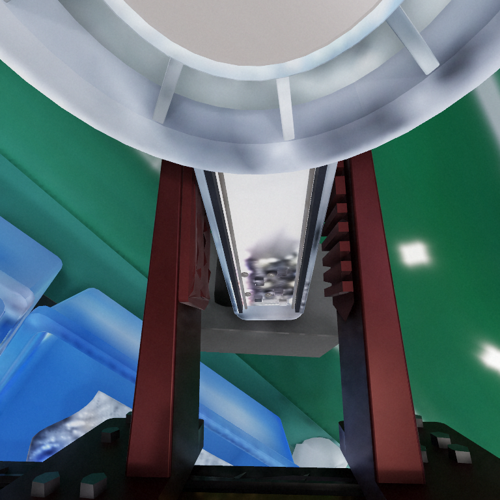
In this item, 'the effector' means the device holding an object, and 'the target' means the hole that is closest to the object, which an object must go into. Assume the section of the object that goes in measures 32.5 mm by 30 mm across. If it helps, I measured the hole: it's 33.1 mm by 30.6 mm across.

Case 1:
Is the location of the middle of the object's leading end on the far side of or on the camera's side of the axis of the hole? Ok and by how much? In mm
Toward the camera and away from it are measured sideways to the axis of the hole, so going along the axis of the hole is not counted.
Camera's side, 5.2 mm

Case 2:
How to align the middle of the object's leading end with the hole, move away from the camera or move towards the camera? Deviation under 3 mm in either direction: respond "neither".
Away

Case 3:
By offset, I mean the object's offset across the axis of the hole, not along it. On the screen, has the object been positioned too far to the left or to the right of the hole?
It has been positioned too far to the right.

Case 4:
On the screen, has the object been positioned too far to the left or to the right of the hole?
It has been positioned too far to the right.

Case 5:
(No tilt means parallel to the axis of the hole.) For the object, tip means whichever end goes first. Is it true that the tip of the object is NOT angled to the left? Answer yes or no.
yes
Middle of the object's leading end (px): [268, 286]
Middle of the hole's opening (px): [247, 276]
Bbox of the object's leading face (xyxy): [234, 255, 304, 321]
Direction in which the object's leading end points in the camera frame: [0.06, 0.55, 0.83]
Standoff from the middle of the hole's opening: 7.2 mm
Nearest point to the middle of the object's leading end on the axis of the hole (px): [249, 268]
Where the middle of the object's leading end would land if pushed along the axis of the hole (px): [265, 293]
